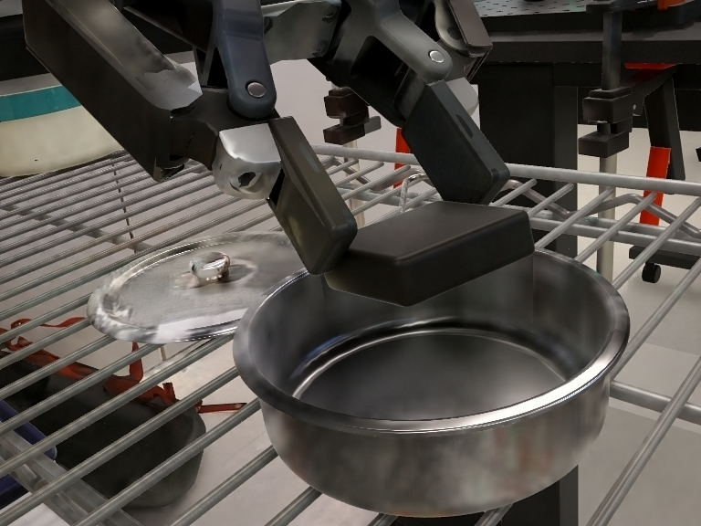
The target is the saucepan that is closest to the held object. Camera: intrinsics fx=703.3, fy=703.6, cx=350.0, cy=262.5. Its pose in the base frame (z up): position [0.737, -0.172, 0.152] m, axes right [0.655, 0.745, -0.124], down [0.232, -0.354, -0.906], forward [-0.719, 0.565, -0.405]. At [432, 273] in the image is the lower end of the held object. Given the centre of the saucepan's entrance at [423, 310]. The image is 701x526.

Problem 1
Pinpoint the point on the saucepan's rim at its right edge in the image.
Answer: [604, 295]

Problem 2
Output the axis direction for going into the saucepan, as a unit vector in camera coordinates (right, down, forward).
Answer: [0.12, 0.91, 0.40]

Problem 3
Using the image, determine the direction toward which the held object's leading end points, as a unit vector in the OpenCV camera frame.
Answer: [0.15, 0.94, 0.30]

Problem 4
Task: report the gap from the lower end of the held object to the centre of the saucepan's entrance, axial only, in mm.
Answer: 4.1

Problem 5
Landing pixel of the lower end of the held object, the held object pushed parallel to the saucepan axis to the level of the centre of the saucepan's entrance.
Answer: [433, 287]

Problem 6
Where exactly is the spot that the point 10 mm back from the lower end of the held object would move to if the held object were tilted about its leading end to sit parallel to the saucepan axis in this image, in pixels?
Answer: [429, 240]

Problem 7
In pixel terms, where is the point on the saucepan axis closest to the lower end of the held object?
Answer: [422, 296]

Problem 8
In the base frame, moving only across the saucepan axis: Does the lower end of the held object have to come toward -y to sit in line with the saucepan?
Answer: yes

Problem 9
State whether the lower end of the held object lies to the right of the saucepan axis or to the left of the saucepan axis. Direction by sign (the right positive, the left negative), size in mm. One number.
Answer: +3.1

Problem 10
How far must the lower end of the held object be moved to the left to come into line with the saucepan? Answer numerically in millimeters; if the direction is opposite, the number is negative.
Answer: +3.1

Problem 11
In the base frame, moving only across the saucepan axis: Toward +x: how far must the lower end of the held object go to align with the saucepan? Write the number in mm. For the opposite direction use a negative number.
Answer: +6.8

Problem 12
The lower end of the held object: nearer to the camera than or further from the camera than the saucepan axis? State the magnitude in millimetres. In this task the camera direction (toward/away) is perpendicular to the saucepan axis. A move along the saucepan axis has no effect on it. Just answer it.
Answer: 12.7 mm further

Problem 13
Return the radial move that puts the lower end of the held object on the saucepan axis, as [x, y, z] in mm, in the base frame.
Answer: [6.8, -11.1, 0.0]

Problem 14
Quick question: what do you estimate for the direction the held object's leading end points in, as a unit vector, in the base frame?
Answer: [0.10, -0.05, -0.99]

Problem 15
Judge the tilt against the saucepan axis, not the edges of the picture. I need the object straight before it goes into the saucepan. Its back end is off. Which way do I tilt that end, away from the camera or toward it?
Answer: Toward the camera.

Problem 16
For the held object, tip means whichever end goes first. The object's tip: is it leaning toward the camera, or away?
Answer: toward

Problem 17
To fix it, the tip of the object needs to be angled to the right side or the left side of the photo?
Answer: It needs to be angled to the left side.

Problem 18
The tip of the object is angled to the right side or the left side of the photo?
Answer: It is angled to the right side.
